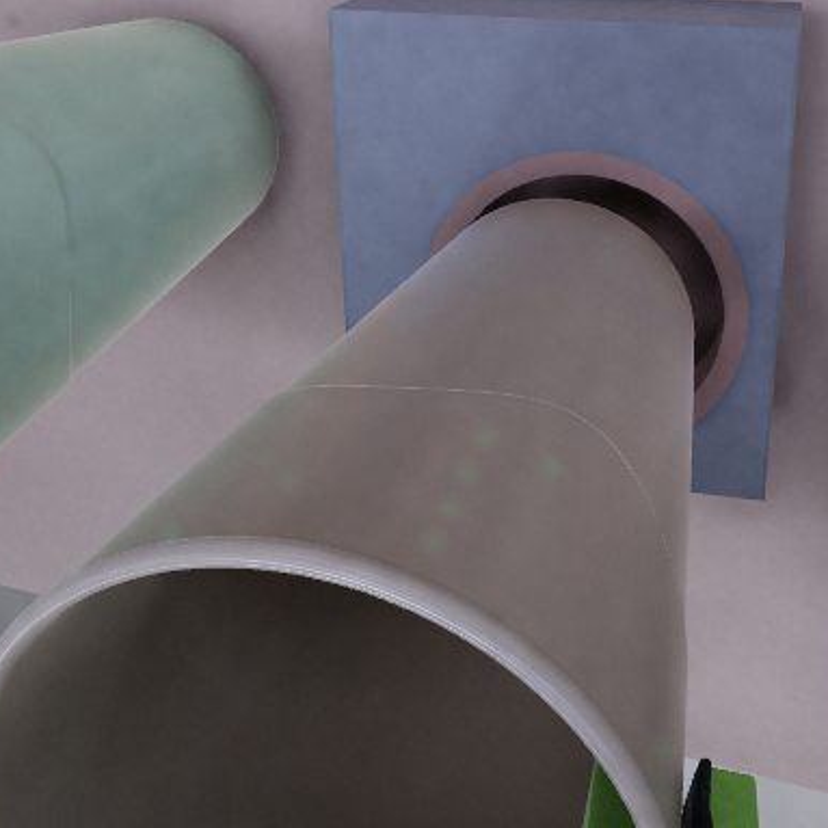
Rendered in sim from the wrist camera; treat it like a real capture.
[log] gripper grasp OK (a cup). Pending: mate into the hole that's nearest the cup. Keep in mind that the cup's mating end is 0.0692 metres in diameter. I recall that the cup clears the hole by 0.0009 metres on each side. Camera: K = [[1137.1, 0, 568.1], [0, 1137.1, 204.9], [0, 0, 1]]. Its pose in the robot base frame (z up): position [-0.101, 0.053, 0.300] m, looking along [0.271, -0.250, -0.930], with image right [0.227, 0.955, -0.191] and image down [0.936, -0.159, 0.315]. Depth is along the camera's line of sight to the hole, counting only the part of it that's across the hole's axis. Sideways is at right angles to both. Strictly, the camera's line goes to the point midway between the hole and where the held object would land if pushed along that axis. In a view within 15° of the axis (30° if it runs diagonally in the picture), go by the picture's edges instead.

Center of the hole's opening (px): (582, 309)
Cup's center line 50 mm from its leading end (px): (514, 421)
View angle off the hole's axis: 26°
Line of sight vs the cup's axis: 27°
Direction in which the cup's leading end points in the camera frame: [0.19, -0.31, 0.93]
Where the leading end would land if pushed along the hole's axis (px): (564, 314)

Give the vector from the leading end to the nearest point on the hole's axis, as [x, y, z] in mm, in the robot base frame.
[-0.7, 4.8, 0.0]

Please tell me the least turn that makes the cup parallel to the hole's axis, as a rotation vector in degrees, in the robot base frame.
[0, 0, 0]

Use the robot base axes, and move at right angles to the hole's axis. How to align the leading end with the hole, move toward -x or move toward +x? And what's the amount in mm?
-x, 0.7 mm

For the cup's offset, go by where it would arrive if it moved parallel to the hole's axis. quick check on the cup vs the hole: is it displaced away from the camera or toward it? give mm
away from the camera, 3.4 mm

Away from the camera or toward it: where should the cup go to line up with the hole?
Toward it

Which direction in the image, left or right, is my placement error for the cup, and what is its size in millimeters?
Left, 3.4 mm

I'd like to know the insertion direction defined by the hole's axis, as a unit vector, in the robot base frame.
[0.00, 0.00, -1.00]
